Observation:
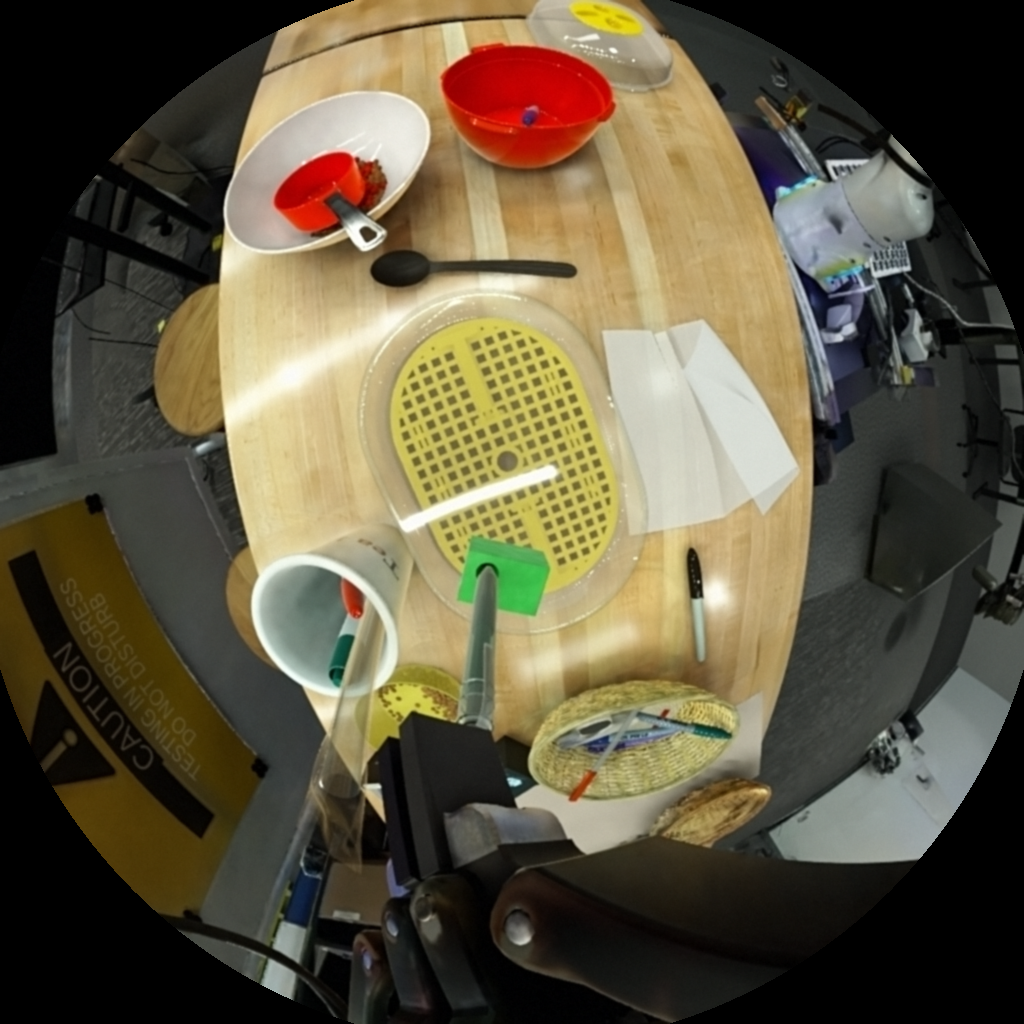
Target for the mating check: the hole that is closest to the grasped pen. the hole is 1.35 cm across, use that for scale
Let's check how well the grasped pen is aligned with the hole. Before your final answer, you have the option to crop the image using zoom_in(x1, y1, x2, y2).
zoom_in(440, 520, 540, 620)
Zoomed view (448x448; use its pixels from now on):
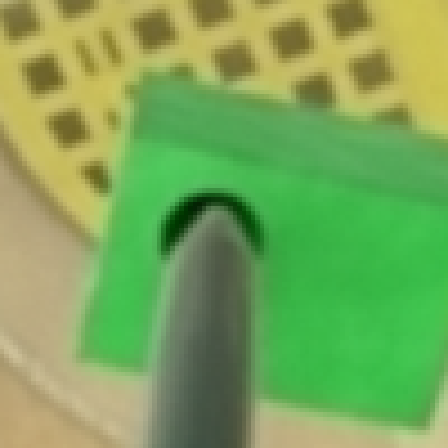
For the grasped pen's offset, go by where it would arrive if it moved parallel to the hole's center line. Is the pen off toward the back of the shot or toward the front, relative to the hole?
Toward the front
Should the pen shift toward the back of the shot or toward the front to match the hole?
Toward the back
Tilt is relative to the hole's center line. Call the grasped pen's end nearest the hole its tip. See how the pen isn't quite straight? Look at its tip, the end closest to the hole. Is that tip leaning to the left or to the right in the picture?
Right
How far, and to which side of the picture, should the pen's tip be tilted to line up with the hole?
1.8° to the left
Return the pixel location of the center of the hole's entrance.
[212, 240]
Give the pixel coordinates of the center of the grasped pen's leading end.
[218, 214]
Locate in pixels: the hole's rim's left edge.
[159, 239]
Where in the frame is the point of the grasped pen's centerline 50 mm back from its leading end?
[201, 401]
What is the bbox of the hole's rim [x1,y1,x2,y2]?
[159, 191, 264, 288]
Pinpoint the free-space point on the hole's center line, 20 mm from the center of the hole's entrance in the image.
[211, 305]
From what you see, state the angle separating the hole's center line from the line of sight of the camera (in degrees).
22.3 deg
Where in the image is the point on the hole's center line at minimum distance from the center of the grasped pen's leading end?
[212, 247]
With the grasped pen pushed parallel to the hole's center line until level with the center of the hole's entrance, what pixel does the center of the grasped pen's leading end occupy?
[218, 208]
